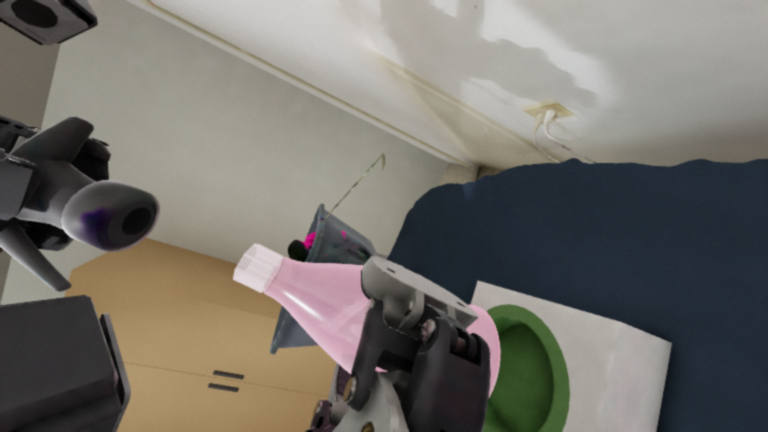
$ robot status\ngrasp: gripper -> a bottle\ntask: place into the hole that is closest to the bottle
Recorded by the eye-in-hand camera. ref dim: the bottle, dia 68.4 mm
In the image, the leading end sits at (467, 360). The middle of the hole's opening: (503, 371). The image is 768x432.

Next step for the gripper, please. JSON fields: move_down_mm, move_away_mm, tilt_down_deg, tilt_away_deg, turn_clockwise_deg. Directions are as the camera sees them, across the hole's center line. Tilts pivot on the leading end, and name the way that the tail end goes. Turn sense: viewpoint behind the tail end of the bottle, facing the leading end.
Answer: {"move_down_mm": 0.8, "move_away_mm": -5.0, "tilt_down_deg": 7, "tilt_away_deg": -7, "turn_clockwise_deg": 0}
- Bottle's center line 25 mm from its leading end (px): (434, 345)
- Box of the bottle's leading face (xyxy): [441, 312, 502, 419]
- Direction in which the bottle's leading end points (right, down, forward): [0.89, 0.44, 0.11]
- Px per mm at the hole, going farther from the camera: 1.2
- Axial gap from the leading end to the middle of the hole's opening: 25.3 mm
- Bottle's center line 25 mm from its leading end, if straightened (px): (436, 351)
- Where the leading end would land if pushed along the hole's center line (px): (497, 368)
